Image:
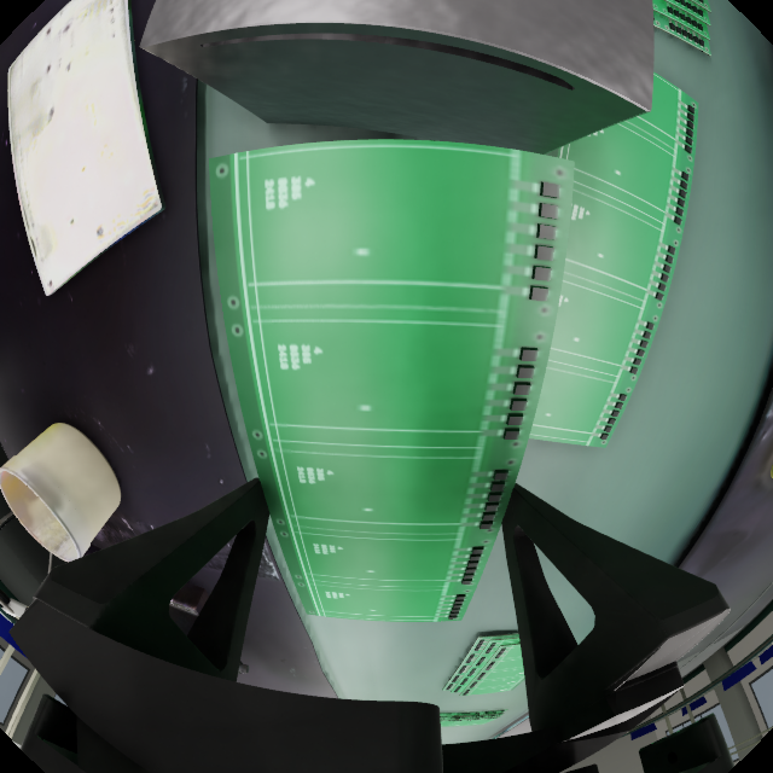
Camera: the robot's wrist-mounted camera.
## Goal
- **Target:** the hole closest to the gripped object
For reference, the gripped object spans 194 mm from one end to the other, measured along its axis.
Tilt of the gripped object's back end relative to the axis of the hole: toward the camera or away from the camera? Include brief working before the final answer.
If it were straight, the gripped object would be seen about 76° from end-on
It's seen about 79° from end-on
Its back end leans 79 - 76 = 3° away from the camera, so its leading end points toward the camera
Answer: away

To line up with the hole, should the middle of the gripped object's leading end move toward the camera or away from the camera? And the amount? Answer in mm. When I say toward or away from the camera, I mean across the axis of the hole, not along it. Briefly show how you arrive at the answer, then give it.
Leading end at (388, 140), hole at (380, 39)
Gap along the axis ≈ 22.0 mm
Pushed straight in, it lands at (407, 52)
Its miss has a component of 8.0 px away from the camera
Scale that way ≈ 2.05 px/mm
Offset = 8.0 / 2.05 = 3.9 mm
Answer: 3.9 mm toward

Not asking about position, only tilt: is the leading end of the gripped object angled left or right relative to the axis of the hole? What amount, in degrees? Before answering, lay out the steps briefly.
Leading end at (388, 140)
50 mm back along its center line: (386, 360)
If it were straight, that would be at (350, 362)
The difference has a component of 36.0 px right
At about 4.26 px/mm, that's 36.0 / 4.26 = 8.5 mm
Its back end leans asin(8.5 / 50) = 10° that way, so its leading end points left
Answer: 10 degrees left
